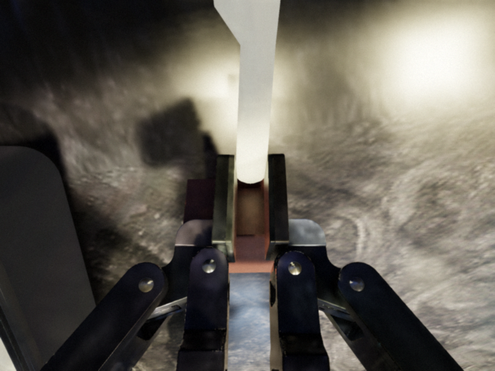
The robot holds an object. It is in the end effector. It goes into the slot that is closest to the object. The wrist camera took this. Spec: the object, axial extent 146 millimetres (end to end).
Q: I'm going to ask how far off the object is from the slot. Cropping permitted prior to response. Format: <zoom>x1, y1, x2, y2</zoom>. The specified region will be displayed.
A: <zoom>200, 100, 310, 210</zoom>
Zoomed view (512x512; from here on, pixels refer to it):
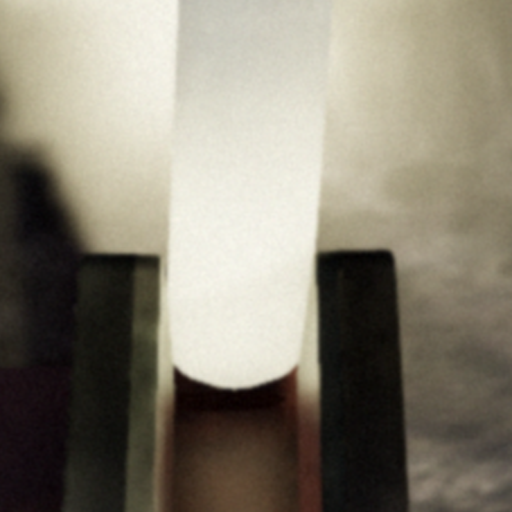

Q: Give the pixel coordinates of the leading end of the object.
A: (237, 382)

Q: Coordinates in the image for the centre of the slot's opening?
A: (216, 402)

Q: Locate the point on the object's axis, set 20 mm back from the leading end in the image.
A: (238, 257)

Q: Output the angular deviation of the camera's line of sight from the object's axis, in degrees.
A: 31

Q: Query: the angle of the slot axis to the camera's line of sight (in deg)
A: 31

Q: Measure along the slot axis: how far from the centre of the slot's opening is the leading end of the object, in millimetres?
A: 5 mm

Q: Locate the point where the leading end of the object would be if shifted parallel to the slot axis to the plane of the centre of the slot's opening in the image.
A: (237, 408)

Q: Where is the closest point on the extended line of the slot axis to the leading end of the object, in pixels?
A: (215, 375)

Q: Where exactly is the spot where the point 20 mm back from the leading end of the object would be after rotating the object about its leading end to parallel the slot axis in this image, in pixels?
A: (237, 255)

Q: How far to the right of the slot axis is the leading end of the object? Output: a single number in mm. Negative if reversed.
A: 2

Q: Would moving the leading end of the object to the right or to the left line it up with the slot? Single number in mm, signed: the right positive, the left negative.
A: -2

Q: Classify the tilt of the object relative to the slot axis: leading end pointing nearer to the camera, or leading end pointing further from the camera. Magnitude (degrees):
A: 1° further

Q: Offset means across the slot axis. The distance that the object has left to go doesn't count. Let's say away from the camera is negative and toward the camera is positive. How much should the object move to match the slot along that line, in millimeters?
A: -1 mm

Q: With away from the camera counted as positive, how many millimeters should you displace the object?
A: 1 mm
